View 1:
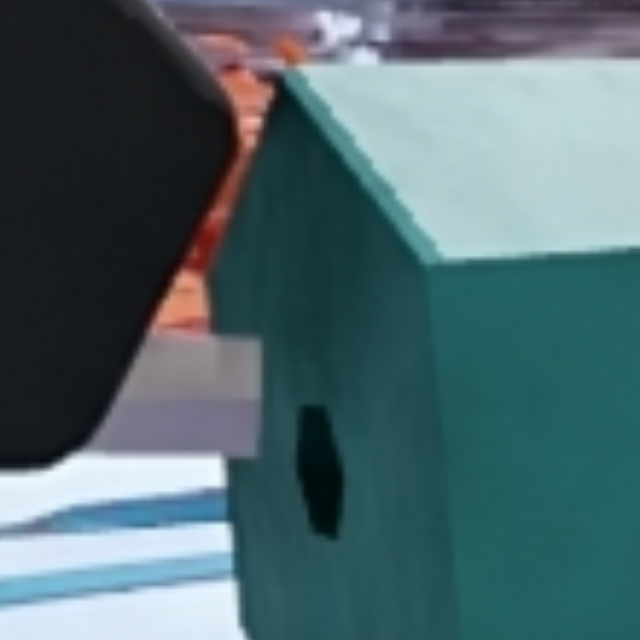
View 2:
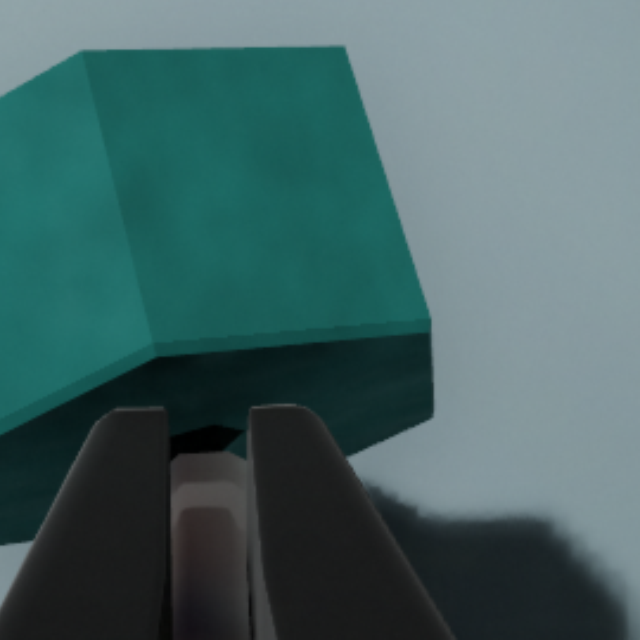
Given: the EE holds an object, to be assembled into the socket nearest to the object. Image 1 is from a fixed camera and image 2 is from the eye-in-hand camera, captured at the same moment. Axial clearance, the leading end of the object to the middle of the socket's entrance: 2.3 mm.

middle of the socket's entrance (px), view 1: [319, 471]
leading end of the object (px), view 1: [256, 396]
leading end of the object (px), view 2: [208, 469]
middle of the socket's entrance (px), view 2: [190, 445]
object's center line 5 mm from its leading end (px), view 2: [209, 567]
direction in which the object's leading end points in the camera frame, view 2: [-0.02, -0.78, 0.62]
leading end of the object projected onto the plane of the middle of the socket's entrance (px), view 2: [197, 425]
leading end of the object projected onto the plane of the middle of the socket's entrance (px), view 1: [317, 390]
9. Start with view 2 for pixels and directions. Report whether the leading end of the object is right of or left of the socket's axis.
right
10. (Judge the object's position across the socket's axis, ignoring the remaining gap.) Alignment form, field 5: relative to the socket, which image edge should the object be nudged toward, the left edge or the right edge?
Left edge
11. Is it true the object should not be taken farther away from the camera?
No
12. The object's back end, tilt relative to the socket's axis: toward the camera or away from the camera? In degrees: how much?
6° toward
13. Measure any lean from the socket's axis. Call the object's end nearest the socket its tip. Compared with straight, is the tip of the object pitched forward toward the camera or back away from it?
The tip is pitched back away from the camera.
